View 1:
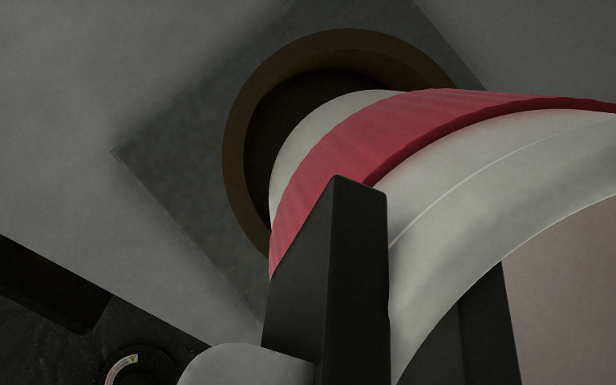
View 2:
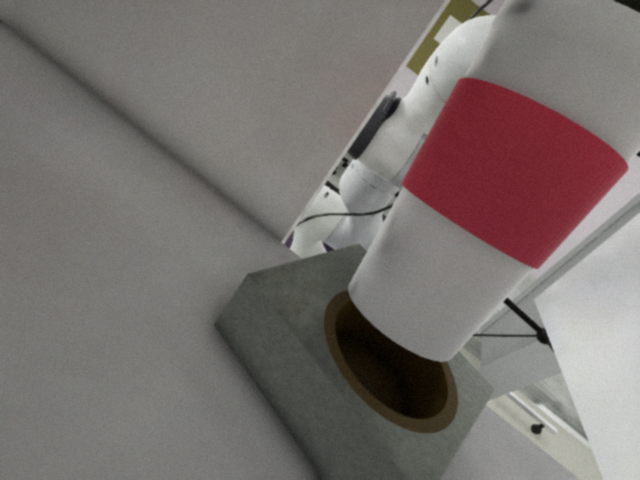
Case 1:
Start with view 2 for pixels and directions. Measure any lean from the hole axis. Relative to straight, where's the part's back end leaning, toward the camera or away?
It's leaning away from the camera.

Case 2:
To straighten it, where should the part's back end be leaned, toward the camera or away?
It should be leaned toward the camera.

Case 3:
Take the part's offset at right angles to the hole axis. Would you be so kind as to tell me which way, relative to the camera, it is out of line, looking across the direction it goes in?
Away from the camera

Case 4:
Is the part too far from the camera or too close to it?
Too far from the camera, by 6.8 mm.

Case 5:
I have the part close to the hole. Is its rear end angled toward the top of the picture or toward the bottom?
Top

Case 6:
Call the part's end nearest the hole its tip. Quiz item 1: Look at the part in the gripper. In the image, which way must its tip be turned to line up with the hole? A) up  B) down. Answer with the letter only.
A

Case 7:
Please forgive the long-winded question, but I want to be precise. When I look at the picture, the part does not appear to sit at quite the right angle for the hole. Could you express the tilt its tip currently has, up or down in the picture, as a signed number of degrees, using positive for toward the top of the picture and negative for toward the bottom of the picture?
-9°

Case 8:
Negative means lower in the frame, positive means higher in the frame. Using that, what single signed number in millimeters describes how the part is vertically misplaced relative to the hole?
+10.8 mm

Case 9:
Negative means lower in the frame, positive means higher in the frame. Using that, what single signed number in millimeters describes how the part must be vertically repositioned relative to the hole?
-10.8 mm

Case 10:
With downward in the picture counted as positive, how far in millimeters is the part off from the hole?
-10.8 mm
